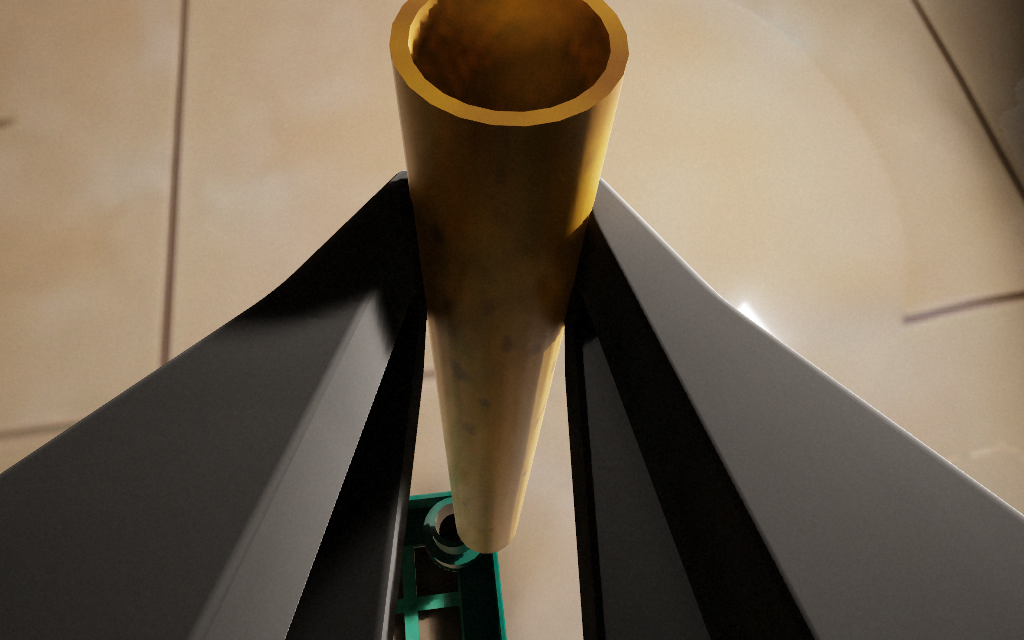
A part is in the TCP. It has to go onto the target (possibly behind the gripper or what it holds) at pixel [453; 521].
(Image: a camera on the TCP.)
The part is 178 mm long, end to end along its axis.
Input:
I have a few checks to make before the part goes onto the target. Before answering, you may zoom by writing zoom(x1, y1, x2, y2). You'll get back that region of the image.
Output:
zoom(390, 450, 570, 630)
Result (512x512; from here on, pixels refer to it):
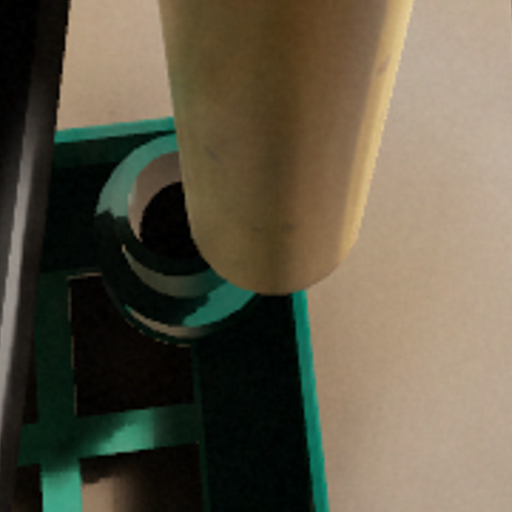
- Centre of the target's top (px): (180, 204)
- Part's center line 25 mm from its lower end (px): (277, 147)
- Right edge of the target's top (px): (250, 205)
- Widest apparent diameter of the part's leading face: 180 px
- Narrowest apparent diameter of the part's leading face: 175 px
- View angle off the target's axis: 7 deg
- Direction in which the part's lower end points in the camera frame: [-0.04, 0.49, 0.87]
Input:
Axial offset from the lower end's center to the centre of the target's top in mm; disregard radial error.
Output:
Hard to tell from nearly end-on: about 0 to 11 mm. A side view would settle it.
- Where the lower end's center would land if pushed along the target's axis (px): (274, 208)
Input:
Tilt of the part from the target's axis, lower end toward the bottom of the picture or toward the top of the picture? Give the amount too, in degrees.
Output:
Down, 5 deg
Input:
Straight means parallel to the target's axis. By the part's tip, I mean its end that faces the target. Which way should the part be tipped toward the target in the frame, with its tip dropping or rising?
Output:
rising
